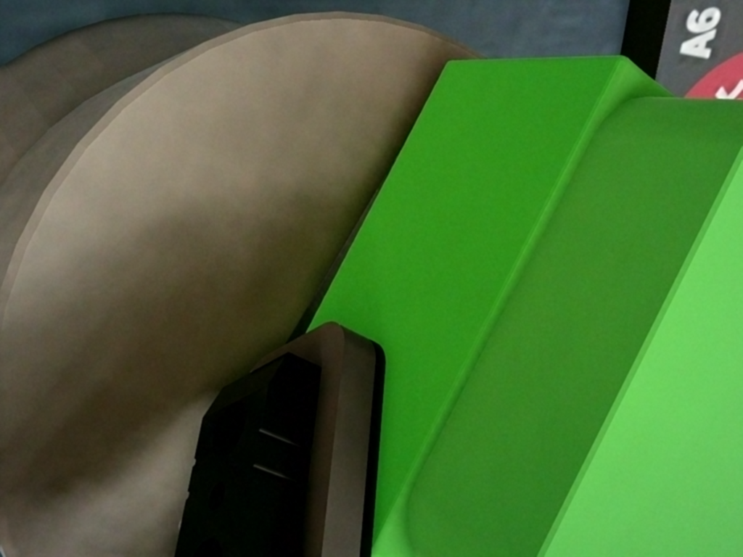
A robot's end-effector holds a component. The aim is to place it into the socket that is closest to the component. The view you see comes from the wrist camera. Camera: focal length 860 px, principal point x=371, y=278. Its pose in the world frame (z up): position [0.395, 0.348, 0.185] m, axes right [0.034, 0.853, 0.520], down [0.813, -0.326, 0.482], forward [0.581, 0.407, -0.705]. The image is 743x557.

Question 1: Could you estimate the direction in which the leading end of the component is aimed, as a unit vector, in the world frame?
[0.31, 0.00, -0.95]

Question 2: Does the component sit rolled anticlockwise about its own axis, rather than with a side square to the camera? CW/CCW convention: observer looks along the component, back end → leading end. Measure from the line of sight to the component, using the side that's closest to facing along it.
no

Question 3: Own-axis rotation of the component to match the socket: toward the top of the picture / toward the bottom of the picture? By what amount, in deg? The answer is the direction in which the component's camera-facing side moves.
up, 8°

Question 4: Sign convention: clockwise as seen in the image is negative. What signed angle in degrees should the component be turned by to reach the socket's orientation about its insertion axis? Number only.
-8

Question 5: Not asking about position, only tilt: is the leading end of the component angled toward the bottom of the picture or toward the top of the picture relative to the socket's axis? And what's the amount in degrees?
up, 8°

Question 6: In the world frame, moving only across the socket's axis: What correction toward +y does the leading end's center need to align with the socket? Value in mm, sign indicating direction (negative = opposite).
-8

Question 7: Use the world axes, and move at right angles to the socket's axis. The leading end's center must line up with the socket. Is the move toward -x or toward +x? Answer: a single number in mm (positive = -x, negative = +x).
-13

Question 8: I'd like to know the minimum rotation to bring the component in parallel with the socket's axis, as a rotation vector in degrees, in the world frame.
[-5, -7, -1]

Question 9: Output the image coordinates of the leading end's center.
x=425, y=289

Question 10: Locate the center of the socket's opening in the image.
x=377, y=384

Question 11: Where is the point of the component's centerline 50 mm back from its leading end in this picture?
x=682, y=391

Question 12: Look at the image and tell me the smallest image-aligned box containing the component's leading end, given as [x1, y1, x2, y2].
[246, 55, 579, 501]

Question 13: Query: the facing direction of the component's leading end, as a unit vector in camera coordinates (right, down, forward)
[-0.49, -0.20, 0.85]

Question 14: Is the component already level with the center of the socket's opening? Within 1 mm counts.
no

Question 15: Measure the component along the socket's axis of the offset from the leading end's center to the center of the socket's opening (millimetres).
9 mm

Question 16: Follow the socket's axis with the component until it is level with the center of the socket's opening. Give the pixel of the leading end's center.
x=394, y=285

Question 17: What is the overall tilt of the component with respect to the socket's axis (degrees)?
8°
